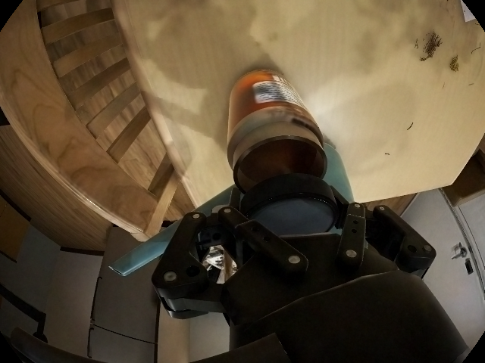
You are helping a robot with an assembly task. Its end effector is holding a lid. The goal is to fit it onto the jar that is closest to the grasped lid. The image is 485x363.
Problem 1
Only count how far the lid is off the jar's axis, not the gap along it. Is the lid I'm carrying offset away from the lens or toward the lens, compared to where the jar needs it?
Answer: It's offset away from the lens.
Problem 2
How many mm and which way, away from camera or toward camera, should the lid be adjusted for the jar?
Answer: 29.8 mm toward the camera.
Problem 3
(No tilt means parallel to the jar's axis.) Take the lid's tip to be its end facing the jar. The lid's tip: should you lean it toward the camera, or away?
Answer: toward
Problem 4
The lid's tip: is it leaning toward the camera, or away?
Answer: away
